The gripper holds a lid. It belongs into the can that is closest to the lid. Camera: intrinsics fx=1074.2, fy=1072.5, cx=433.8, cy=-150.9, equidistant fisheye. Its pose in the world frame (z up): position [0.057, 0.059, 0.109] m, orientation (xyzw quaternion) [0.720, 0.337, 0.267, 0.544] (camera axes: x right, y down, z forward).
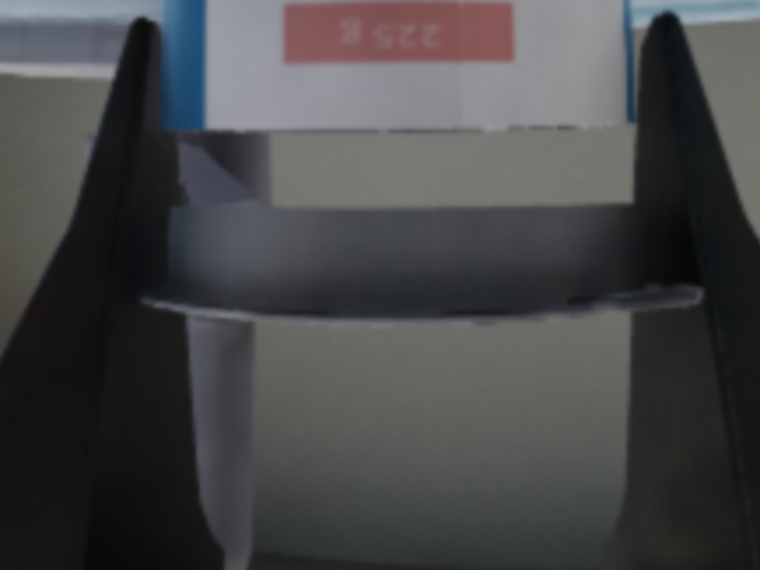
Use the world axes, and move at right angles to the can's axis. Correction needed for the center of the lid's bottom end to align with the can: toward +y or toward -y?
-y
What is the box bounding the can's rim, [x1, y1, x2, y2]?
[168, 124, 628, 132]
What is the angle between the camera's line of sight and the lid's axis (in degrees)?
89°
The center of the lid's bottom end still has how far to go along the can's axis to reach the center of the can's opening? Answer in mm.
10 mm
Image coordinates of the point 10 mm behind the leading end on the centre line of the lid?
(406, 289)
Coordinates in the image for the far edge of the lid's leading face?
(405, 215)
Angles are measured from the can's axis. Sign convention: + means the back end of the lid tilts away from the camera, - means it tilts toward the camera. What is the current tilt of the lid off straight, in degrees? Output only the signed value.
-5
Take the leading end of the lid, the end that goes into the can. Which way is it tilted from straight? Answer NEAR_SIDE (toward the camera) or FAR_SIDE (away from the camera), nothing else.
FAR_SIDE
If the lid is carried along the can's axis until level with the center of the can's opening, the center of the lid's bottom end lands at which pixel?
(404, 130)
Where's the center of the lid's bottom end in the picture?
(405, 211)
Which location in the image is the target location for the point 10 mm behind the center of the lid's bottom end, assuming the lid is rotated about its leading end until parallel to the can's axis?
(407, 288)
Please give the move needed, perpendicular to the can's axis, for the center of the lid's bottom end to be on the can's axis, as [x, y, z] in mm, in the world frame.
[3.3, -3.9, 0.0]
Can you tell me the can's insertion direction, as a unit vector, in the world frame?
[0.00, 0.00, -1.00]
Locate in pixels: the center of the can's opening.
(398, 131)
